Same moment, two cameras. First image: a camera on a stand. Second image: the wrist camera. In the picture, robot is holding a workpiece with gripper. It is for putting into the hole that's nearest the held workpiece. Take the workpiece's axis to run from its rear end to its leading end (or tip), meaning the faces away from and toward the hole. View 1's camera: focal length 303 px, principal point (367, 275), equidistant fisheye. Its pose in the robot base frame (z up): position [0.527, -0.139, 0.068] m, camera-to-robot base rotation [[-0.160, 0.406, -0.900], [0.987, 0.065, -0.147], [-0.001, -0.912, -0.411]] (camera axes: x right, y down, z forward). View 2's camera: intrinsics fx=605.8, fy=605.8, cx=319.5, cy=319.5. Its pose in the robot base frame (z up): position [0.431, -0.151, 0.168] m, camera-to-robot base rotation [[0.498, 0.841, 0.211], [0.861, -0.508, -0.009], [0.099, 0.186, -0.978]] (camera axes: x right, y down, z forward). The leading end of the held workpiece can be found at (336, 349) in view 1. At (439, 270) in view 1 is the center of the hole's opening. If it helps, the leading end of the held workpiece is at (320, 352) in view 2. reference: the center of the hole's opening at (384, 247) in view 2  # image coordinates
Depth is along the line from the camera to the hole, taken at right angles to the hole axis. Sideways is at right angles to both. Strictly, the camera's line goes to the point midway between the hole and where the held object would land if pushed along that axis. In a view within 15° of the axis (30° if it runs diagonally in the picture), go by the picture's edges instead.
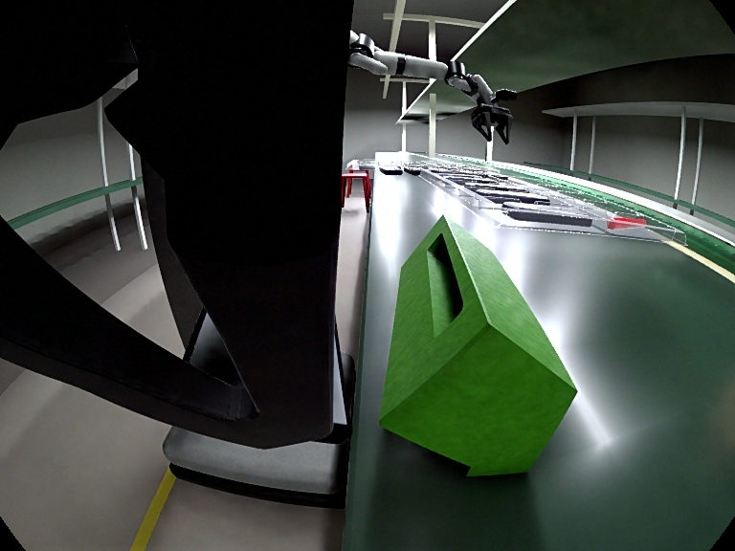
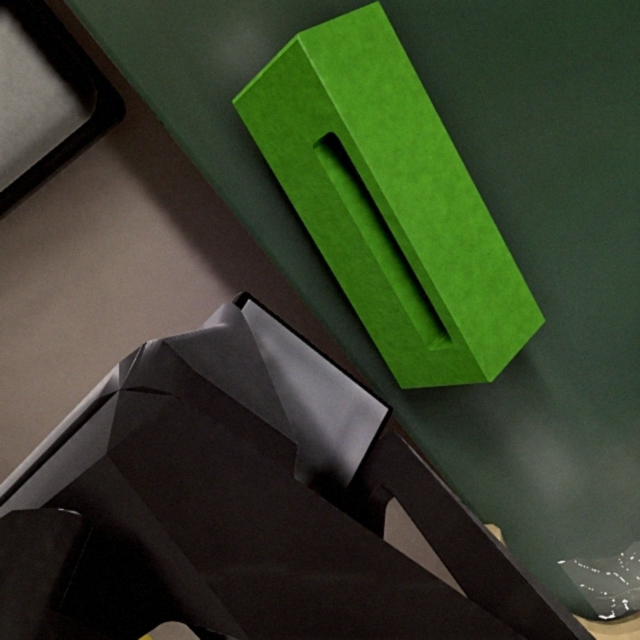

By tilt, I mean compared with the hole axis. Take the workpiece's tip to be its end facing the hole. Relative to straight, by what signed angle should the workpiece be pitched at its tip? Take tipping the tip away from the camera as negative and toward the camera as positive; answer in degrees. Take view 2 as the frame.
-10°
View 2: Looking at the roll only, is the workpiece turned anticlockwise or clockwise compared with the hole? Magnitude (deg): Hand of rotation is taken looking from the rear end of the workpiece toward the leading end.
anticlockwise, 1 degree
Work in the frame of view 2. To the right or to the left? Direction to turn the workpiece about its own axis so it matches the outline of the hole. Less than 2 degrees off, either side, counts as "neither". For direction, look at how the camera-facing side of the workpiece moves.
neither
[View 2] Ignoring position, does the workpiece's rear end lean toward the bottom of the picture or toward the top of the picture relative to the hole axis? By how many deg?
down, 19 degrees
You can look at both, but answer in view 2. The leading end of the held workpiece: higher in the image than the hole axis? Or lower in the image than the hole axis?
lower
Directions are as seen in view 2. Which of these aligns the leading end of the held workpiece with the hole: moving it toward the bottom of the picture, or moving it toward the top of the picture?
up
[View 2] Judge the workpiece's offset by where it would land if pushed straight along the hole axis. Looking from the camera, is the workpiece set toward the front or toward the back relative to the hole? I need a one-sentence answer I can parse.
It is set toward the back.
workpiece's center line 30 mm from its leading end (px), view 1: (217, 314)
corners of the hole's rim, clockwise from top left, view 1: (441, 231), (464, 308), (434, 339), (426, 250)
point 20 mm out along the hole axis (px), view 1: (378, 226)
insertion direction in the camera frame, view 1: [0.82, 0.56, 0.11]
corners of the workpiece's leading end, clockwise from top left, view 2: (237, 292), (246, 288), (396, 408), (383, 407)
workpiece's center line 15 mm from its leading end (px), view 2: (289, 403)
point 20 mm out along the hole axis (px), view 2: (324, 293)
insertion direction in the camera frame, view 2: [0.66, -0.53, 0.53]
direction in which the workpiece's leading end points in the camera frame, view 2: [0.49, -0.80, 0.36]
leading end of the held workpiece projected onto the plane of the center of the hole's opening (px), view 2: (349, 327)
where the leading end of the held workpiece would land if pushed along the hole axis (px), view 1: (374, 372)
